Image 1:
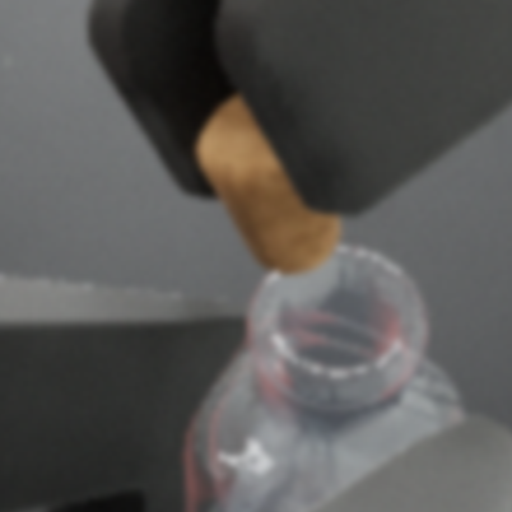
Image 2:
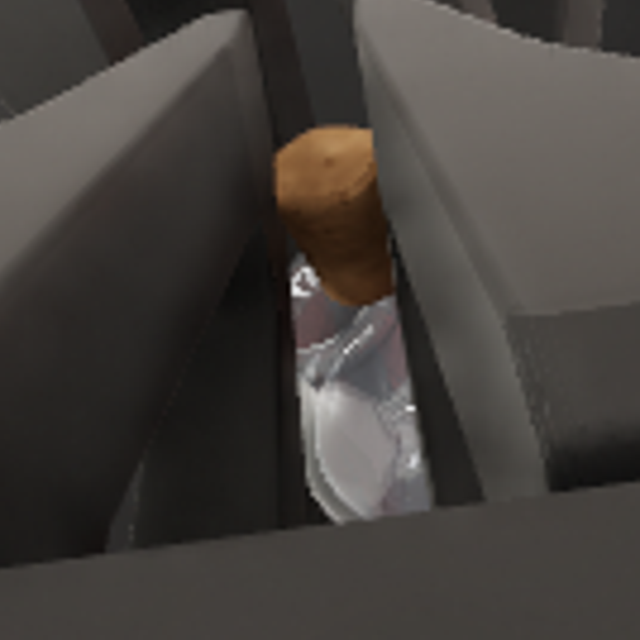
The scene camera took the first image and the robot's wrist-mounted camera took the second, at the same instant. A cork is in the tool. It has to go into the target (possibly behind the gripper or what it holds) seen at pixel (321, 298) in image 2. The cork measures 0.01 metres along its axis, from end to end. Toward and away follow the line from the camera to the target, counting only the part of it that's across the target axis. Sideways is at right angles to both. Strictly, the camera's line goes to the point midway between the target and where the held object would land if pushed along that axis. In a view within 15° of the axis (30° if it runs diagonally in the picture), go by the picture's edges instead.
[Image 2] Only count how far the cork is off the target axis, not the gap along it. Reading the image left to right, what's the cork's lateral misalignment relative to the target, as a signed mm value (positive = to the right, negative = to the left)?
+3 mm
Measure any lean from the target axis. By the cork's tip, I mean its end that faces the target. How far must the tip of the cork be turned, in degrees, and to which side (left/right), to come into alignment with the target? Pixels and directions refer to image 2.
13 degrees, right
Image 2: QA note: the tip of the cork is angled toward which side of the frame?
Left
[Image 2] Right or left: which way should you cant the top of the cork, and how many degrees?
Left, 13 degrees
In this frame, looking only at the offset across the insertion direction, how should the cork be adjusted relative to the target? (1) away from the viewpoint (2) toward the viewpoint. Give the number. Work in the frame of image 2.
1
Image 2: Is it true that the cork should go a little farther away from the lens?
Yes
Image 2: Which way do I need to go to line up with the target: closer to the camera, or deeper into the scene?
Deeper into the scene.
